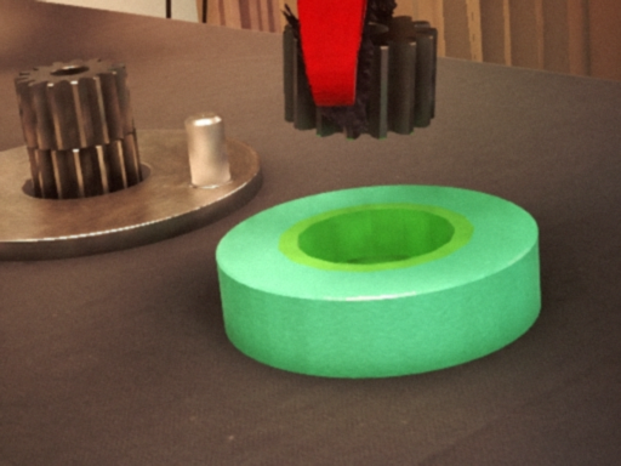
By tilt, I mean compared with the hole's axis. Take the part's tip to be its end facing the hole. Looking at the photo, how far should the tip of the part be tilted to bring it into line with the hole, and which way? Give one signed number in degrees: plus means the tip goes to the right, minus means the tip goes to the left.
5°

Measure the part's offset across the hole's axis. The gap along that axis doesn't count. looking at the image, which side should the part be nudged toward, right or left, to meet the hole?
right

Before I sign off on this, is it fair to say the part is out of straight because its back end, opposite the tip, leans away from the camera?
No
